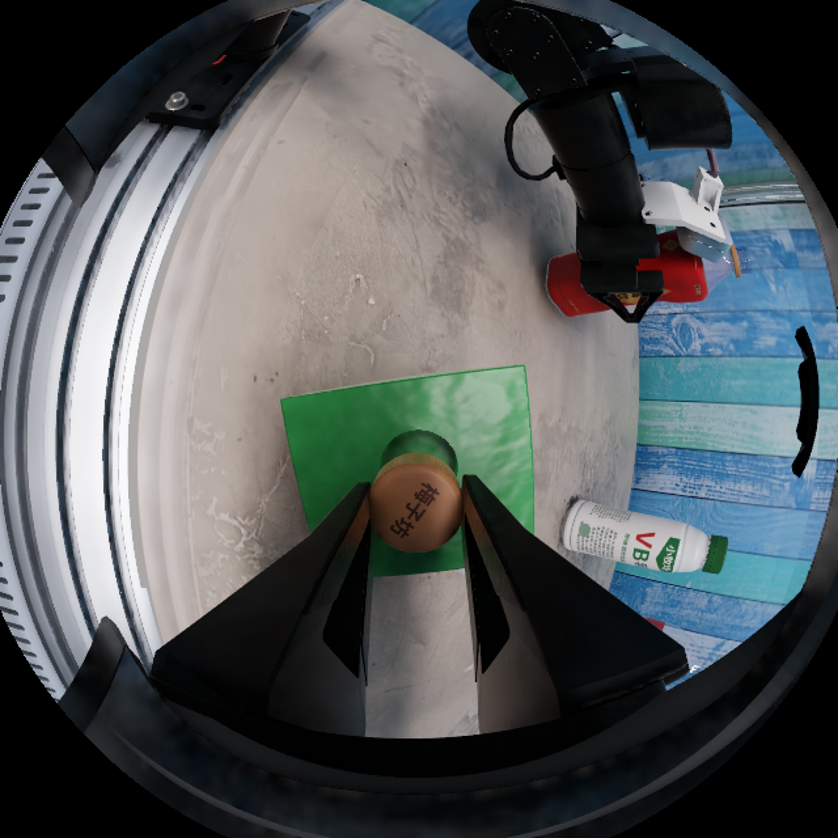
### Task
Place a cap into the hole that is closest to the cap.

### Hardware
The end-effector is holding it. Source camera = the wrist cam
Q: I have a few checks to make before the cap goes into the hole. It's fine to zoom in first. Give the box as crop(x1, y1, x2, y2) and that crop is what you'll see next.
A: crop(310, 390, 480, 560)
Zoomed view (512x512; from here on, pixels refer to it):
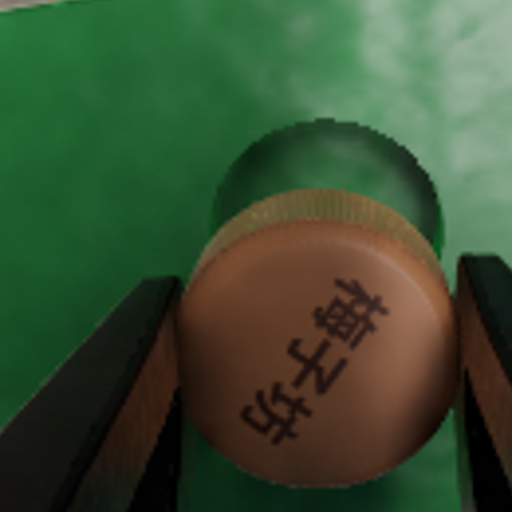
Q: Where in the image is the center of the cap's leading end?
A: (318, 317)
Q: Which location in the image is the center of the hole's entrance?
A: (326, 235)
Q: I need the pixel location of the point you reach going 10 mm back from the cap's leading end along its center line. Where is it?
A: (317, 347)
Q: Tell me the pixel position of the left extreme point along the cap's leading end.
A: (187, 308)
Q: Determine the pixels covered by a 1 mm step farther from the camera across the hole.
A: 7.0
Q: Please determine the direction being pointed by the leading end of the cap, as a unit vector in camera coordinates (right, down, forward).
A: [0.01, -0.09, 1.00]
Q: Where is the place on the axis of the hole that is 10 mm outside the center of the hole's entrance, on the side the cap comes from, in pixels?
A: (325, 259)
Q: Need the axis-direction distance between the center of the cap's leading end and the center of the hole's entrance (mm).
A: 23.8
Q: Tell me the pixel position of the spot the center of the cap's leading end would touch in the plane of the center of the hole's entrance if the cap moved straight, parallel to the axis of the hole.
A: (322, 251)
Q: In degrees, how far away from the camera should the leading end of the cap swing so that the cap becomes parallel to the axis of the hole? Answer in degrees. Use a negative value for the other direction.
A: -4
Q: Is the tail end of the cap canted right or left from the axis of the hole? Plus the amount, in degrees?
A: 0 degrees
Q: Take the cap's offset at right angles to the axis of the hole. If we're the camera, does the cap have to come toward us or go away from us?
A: toward us
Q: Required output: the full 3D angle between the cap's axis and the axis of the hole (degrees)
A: 4
